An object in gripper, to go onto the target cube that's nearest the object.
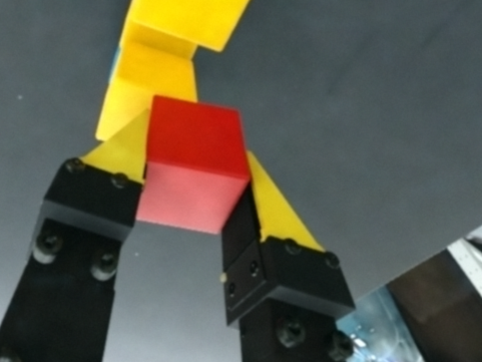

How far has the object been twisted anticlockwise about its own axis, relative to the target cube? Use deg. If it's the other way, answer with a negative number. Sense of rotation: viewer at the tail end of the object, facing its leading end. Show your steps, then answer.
Across its leading end, its midline runs from [146, 124] to [226, 139]
Matched to the target cube, that would run from [147, 119] to [223, 144]
So it's rolled about 9° anticlockwise
Answer: +9

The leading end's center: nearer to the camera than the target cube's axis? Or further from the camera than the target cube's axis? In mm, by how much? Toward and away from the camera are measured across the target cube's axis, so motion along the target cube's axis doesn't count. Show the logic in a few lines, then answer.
Leading end at [186, 132], target cube at [144, 121]
Gap along the axis ≈ 1.7 mm
Pushed straight on, it lands at [186, 129]
Its miss has a component of 7.0 px further from the camera
Scale that way ≈ 2.07 px/mm
Offset = 7.0 / 2.07 = 3.4 mm
Answer: 3.4 mm further

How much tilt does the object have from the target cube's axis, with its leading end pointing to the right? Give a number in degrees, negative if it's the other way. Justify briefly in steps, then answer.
Leading end at [186, 132]
20 mm back along its center line: [185, 174]
If it were straight, that would be at [189, 173]
The difference has a component of 3.7 px to the left
At about 3.14 px/mm, that's 3.7 / 3.14 = 1.2 mm
Its tail end leans asin(1.2 / 20) = 3° that way, so its leading end points to the right
Answer: +3

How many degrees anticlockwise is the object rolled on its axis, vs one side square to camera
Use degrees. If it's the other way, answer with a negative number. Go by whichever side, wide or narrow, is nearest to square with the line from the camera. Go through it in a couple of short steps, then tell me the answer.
Across its leading end, its midline runs from [146, 124] to [226, 139]
Square to the camera, that would run from [145, 131] to [227, 133]
So it's rolled about 13° clockwise
Answer: -13

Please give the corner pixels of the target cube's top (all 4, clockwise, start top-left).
[115, 76], [199, 102], [168, 159], [94, 139]

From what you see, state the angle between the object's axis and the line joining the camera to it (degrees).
43
